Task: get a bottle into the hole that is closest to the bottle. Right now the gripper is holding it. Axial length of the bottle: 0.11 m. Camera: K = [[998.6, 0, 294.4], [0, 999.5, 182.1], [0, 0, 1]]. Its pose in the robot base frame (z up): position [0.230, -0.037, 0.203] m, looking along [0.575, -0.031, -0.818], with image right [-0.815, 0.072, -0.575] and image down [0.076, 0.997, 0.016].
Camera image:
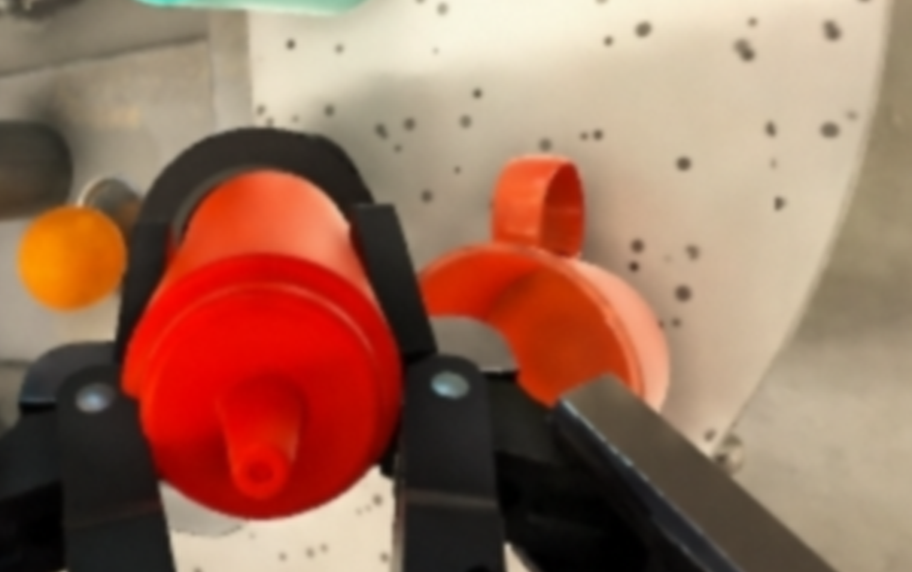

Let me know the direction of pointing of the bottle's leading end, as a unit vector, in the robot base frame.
[0.63, -0.19, -0.76]
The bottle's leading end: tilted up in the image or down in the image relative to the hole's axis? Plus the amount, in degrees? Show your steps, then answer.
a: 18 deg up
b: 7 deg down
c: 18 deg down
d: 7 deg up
Leading end at (267, 250)
50 mm back along its center line: (287, 320)
If it were straight, that would be at (286, 281)
The difference has a component of 39.5 px down in the image
At about 6.3 px/mm, that's 39.5 / 6.3 = 6.3 mm
Its rear end leans asin(6.3 / 50) = 7° that way, so its leading end points up in the image
=> d
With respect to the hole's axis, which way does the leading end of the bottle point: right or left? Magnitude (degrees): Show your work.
Leading end at (267, 250)
50 mm back along its center line: (287, 320)
If it were straight, that would be at (286, 281)
The difference has a component of 1.8 px right
At about 6.3 px/mm, that's 1.8 / 6.3 = 0.3 mm
Its rear end leans asin(0.3 / 50) = 0° that way
=> 0 deg
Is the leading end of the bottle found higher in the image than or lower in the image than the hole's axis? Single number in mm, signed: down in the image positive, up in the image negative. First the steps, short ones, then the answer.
Leading end at (267, 250), hole at (259, 254)
Gap along the axis ≈ 16.5 mm
Pushed straight in, it lands at (263, 243)
Its miss has a component of 10.5 px up in the image
Scale that way ≈ 4.45 px/mm
Offset = 10.5 / 4.45 = 2.4 mm
=> -2.4
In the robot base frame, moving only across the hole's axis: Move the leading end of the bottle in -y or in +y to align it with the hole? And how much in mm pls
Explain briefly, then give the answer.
Move right ≈ -0.9 mm, along [-0.76, 0.07, -0.64]
Move down in the image ≈ 2.4 mm, along [0.09, 1.00, -0.01]
y: -0.9 × 0.07 + 2.4 × 1.0 = 2.3 mm
=> +y, 2.3 mm
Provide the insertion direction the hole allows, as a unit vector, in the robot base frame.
[0.64, -0.07, -0.77]
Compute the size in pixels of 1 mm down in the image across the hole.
4.4
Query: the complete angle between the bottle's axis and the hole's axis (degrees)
7 deg
